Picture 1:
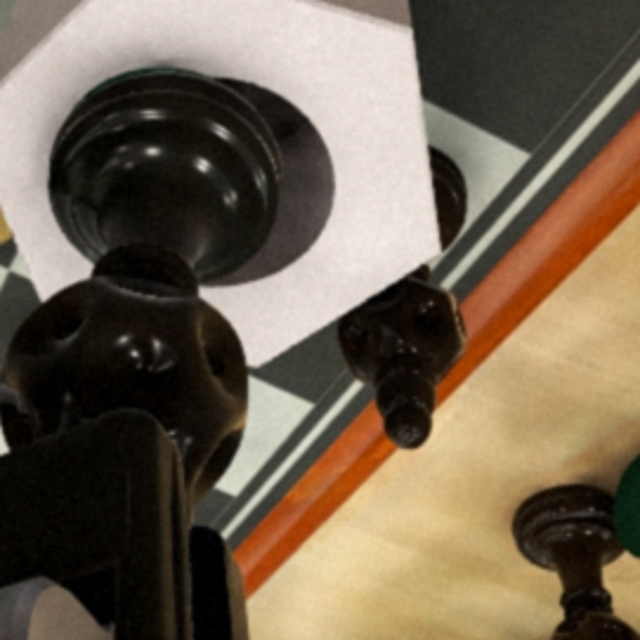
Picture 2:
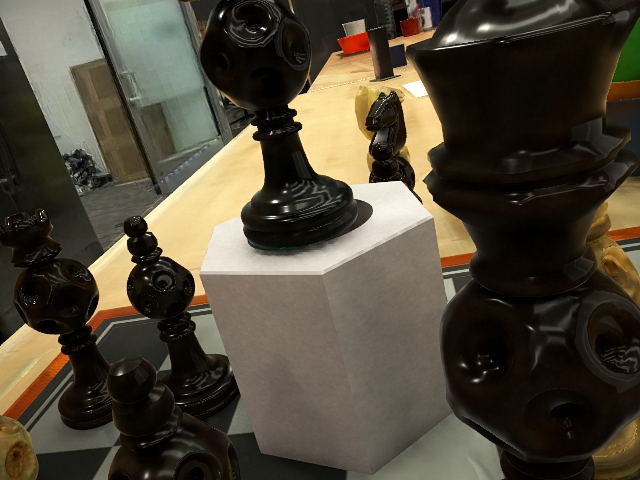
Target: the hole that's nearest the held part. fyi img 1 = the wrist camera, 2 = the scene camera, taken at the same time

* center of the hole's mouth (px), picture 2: [311, 221]
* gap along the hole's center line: 1.5 mm
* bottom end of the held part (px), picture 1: [165, 169]
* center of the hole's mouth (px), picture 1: [205, 189]
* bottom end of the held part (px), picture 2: [302, 225]
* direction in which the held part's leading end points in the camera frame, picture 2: [0.23, 0.90, 0.36]
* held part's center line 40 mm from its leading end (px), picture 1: [130, 364]
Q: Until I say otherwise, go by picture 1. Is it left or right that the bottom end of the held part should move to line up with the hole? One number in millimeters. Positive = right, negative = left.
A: 6.0
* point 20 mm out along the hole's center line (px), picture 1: [193, 277]
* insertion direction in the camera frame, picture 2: [0.22, 0.90, 0.36]
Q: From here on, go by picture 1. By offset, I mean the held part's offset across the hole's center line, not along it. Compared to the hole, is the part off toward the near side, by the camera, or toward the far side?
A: Toward the near side, 3.3 mm.
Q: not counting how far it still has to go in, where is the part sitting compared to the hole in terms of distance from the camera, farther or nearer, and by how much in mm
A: nearer, 3.3 mm
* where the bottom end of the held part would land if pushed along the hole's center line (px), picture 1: [166, 163]
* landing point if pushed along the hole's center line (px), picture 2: [303, 230]
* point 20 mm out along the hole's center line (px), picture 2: [294, 153]
